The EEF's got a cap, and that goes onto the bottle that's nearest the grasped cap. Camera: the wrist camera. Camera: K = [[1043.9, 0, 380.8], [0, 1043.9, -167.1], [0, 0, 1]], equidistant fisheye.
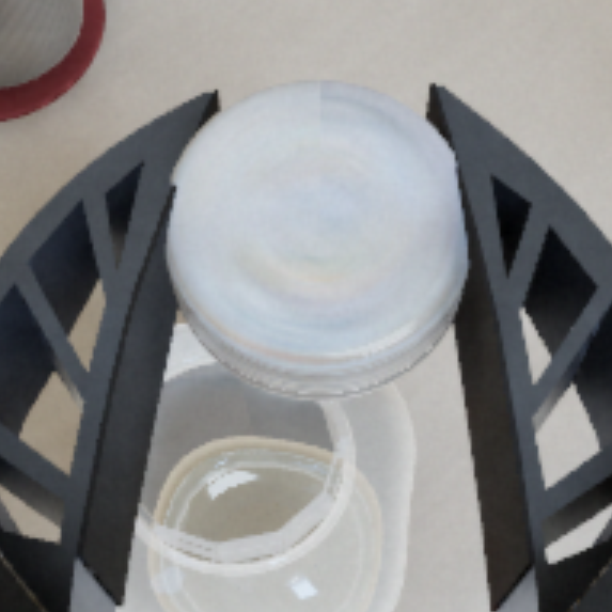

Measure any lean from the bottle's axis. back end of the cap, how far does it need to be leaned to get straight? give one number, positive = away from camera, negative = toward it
+6°
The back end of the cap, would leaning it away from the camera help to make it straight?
Yes
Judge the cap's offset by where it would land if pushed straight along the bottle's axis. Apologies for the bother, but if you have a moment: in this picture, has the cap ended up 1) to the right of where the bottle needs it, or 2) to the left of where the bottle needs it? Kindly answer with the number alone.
1
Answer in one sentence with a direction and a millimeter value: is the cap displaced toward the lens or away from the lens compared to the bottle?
It is displaced 21 mm away from the lens.
